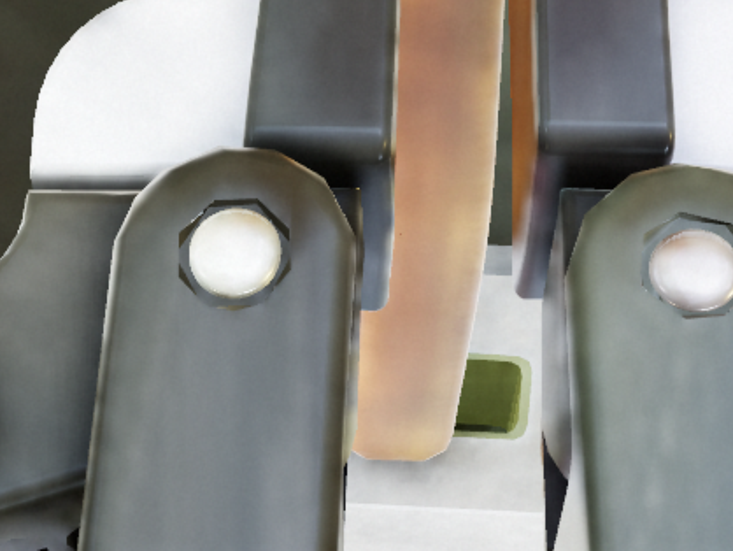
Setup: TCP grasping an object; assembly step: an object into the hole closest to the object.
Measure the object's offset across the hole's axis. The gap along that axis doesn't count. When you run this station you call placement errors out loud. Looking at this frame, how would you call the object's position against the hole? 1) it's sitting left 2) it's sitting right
1
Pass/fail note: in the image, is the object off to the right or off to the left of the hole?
Off to the left
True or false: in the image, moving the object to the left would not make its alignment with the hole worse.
False
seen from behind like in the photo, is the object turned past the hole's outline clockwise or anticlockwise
anticlockwise
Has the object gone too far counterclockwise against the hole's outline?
Yes
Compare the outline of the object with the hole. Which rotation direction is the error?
Counterclockwise
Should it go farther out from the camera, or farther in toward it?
Farther out from the camera, 5.7 mm.
